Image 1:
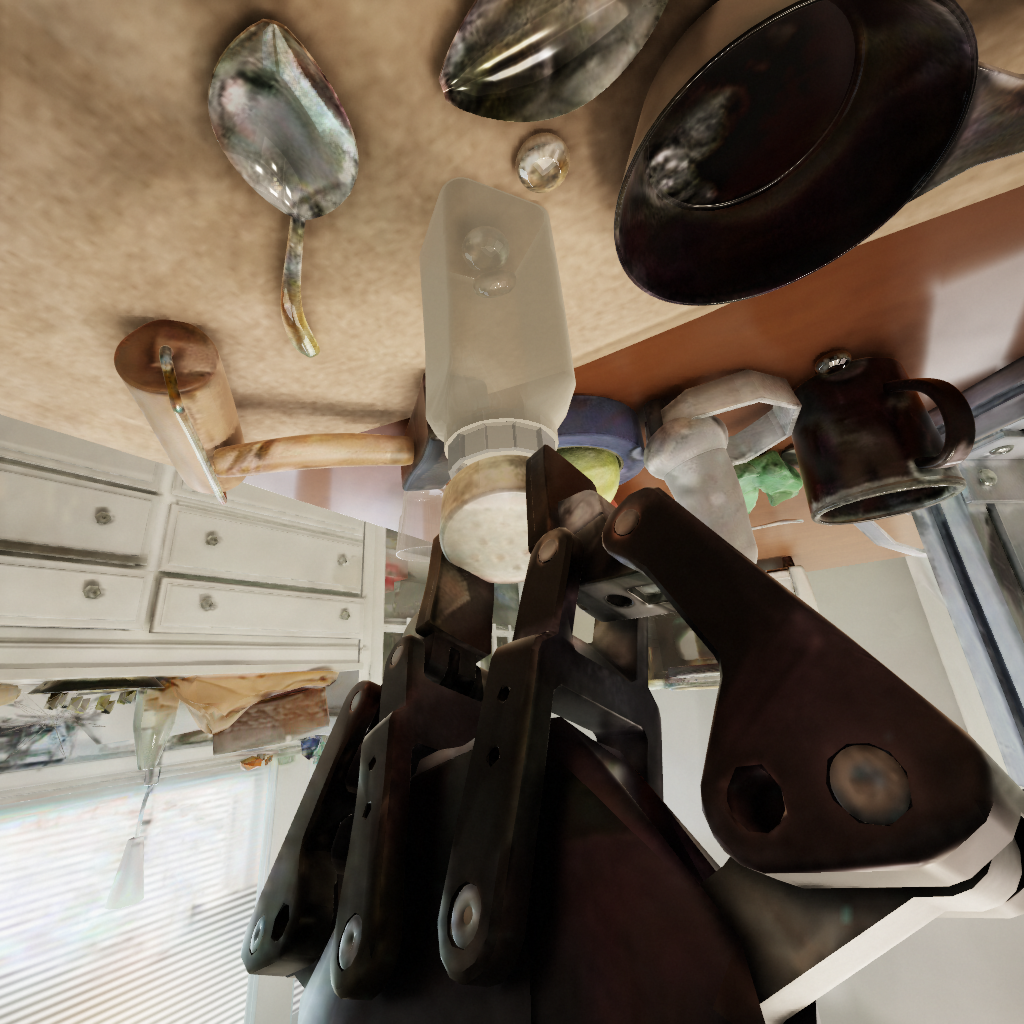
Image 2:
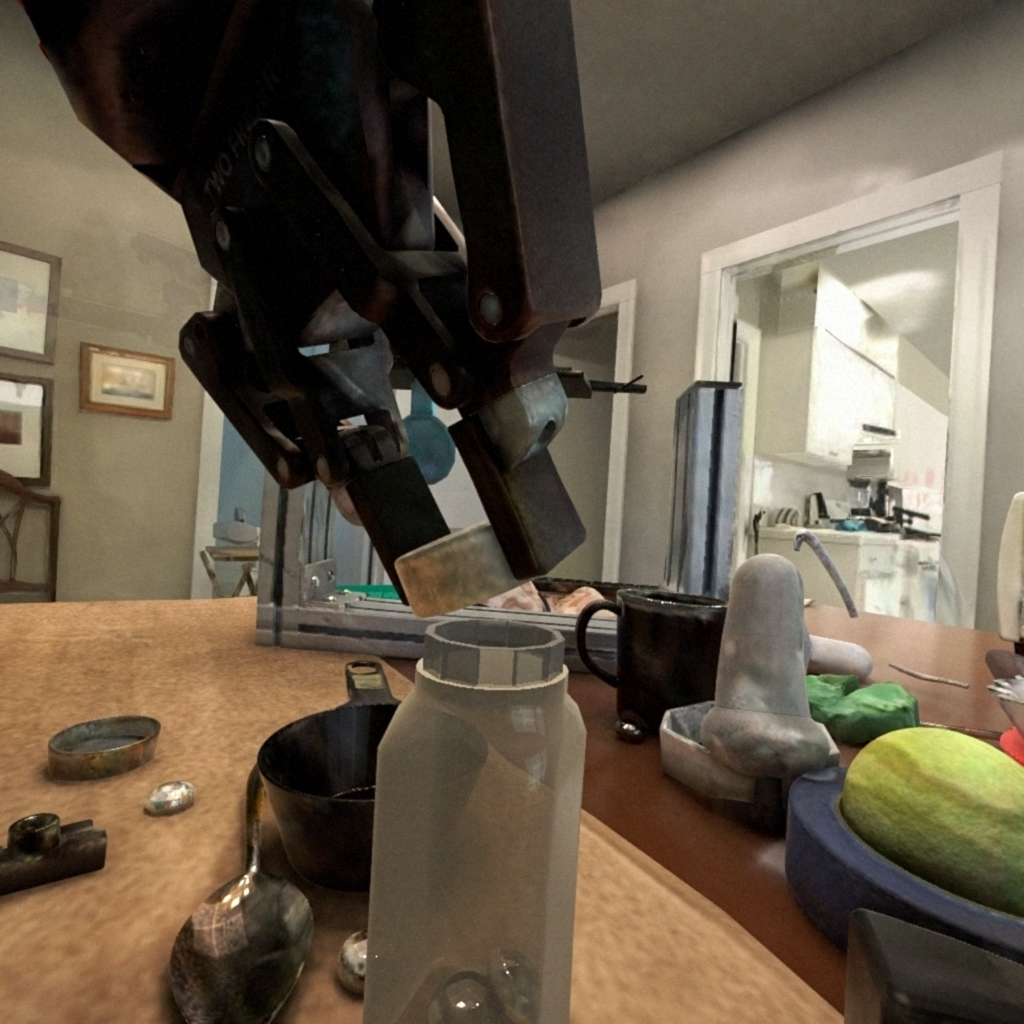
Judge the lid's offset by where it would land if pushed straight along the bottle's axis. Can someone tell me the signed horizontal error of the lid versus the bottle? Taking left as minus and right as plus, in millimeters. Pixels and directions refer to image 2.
-1.5 mm
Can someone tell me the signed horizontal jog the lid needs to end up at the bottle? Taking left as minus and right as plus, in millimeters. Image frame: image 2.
+1.5 mm
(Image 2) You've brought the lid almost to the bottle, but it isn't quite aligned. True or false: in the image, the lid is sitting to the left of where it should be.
True
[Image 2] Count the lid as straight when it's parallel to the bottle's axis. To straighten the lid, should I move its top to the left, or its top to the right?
Top to the right
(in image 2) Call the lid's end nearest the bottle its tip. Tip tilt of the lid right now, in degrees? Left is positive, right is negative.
-25°
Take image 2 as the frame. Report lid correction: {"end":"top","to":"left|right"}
{"end":"top","to":"right"}
